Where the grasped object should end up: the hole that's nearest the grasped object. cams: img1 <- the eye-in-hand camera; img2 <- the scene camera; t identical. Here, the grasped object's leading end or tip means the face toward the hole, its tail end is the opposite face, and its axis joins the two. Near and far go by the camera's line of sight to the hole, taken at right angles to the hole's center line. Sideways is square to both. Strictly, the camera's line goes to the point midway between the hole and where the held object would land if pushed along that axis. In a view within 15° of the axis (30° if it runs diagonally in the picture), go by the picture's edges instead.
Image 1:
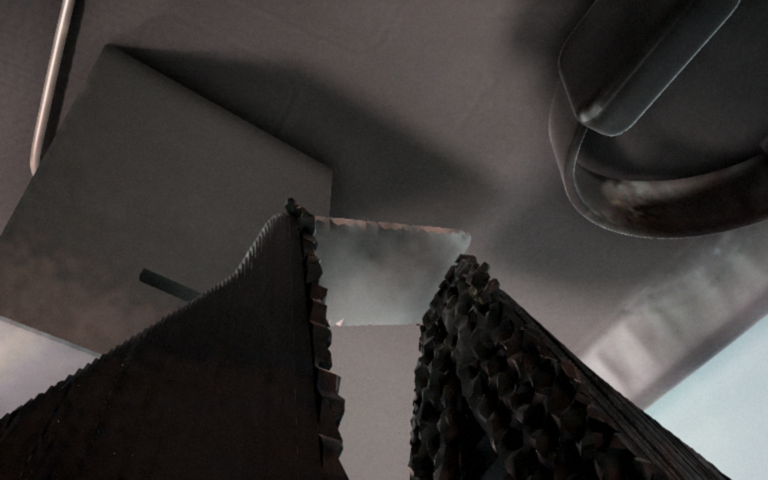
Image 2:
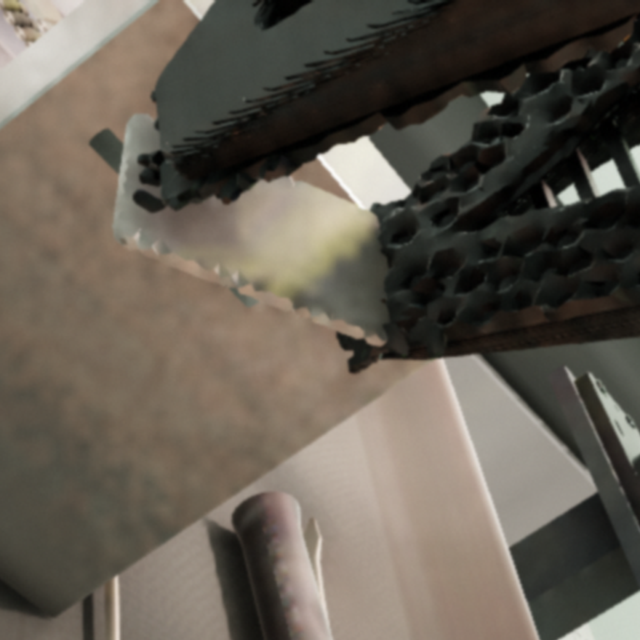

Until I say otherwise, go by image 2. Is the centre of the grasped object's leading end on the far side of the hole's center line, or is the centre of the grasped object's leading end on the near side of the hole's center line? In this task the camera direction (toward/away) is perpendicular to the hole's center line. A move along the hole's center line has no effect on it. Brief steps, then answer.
Image 2: leading end at [261, 167], hole at [181, 222]
Image 1: leading end at [345, 324], hole at [216, 307]
Let g be the gap along the axis, d the offset away from image 2's camera, and s the offset to the right in image 2
s ≈ 9.0 mm
In image 2 it looks -6.8 mm out along the axis: 0.43 g + 0.9 d - 0.05 s = -6.8
In image 1 it looks 10.5 mm out along the axis: 0.7 g + 0.28 d - 0.65 s = 10.5
Solving: g = 32.4 mm, d = -22.5 mm
So: Near side
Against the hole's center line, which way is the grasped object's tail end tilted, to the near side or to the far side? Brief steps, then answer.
Leading end at [261, 167]
20 mm back along its center line: [264, 300]
If it were straight, that would be at [262, 252]
The difference has a component of 50.8 px to the far side
At about 9.43 px/mm, that's 50.8 / 9.43 = 5.4 mm
Its tail end leans asin(5.4 / 20) = 16° that way, so its leading end points to the near side
So: Far side
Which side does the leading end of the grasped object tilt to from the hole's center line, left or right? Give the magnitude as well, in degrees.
Left, 2°
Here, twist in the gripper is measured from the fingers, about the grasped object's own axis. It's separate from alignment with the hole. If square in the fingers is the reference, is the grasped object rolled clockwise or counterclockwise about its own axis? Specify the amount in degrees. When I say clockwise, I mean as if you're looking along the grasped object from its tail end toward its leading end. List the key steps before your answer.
Across its leading end, its midline runs from [130, 110] to [379, 219]
Square in the fingers, that would run from [169, 70] to [341, 251]
So it's rolled about 25° counterclockwise
So: Counterclockwise, 25°
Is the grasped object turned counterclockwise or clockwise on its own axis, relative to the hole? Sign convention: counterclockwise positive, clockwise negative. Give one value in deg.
22
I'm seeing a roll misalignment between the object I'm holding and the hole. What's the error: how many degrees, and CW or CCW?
22° CCW
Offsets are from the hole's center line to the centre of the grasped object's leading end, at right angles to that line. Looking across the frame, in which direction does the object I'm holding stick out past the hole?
To the right.
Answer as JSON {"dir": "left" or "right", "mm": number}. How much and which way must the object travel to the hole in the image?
{"dir": "left", "mm": 9.0}
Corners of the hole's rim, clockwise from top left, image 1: [142, 267], [287, 331], [285, 344], [137, 280]
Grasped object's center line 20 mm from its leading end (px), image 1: [396, 223]
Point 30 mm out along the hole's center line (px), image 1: [296, 213]
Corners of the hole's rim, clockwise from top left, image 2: [86, 141], [106, 125], [267, 295], [249, 309]
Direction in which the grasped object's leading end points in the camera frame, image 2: [-0.11, -0.74, 0.66]
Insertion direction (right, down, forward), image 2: [-0.13, -0.54, 0.83]
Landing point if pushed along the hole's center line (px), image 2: [260, 68]
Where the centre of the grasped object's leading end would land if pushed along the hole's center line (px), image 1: [245, 419]
